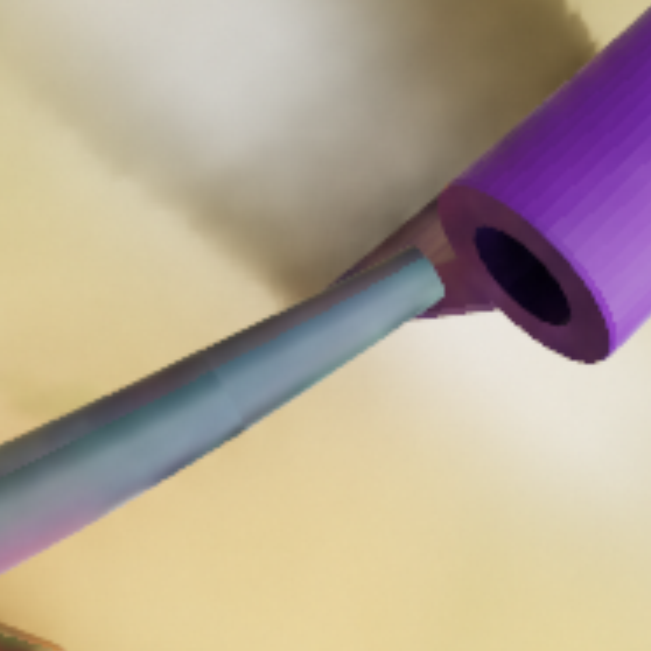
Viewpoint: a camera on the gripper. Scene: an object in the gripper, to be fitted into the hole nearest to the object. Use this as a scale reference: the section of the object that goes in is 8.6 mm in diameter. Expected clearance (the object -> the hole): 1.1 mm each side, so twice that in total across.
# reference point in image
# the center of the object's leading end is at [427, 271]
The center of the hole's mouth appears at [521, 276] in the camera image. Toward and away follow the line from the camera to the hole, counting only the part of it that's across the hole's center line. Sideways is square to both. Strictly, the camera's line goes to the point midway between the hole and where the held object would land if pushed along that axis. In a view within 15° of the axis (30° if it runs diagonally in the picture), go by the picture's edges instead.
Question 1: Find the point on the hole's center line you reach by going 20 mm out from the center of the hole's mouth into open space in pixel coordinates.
[341, 432]

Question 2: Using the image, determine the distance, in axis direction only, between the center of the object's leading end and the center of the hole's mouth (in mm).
4.1 mm

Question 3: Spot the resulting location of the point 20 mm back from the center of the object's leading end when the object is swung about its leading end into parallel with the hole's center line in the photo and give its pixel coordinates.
[247, 419]

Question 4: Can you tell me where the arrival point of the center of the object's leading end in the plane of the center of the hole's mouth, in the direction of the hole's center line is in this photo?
[462, 241]

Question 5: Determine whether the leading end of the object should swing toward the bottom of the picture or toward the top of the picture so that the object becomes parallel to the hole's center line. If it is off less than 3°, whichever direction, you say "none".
up

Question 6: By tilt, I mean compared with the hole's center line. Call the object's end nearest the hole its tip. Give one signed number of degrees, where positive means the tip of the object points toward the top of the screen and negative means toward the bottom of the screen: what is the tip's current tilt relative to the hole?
-9

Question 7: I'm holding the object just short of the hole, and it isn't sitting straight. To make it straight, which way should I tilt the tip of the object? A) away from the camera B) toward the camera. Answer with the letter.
A

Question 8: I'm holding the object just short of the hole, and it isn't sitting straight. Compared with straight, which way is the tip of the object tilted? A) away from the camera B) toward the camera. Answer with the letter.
B

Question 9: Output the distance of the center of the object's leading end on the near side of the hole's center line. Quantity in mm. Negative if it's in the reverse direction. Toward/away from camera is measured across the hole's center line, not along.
-4.8

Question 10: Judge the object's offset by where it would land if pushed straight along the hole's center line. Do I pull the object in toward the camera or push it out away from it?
Pull it in toward the camera, 4.8 mm.
